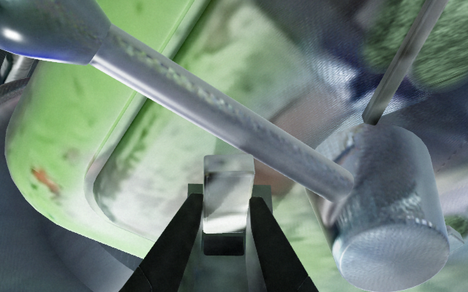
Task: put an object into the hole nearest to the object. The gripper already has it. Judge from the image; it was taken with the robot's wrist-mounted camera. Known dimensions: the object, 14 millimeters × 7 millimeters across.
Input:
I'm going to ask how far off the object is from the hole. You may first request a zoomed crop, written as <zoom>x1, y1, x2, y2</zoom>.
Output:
<zoom>140, 112, 320, 292</zoom>
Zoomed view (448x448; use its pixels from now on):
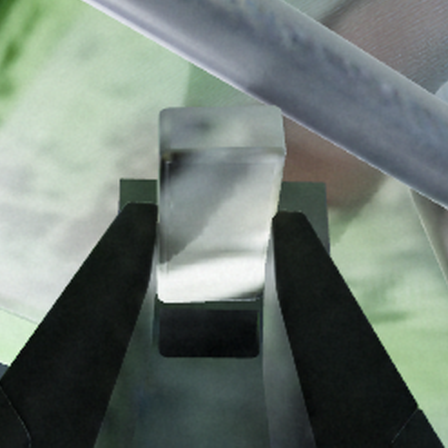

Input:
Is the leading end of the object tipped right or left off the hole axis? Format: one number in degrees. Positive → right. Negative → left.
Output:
0

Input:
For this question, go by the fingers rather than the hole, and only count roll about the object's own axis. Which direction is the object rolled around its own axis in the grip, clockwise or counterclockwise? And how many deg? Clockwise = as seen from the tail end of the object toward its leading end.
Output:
counterclockwise, 6 degrees

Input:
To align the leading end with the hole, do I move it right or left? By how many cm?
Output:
right, 0.04 cm

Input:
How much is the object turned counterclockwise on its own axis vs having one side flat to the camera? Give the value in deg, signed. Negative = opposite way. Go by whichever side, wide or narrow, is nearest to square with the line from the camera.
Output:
7

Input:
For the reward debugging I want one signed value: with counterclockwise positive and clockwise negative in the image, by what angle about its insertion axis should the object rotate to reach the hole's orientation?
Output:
-3°

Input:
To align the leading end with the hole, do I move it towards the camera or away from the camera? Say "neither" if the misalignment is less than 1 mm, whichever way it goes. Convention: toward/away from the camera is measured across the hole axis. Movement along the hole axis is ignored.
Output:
away

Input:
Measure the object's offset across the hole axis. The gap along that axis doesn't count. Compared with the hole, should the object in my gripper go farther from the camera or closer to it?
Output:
It should go farther from the camera.

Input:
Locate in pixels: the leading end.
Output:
(210, 281)

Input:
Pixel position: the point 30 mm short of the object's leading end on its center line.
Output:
(220, 146)

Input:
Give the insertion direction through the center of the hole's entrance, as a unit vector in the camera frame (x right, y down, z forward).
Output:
[-0.05, 0.64, 0.76]

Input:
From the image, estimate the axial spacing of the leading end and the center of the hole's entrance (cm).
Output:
2.53 cm

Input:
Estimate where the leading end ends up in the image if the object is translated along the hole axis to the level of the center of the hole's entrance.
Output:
(204, 369)
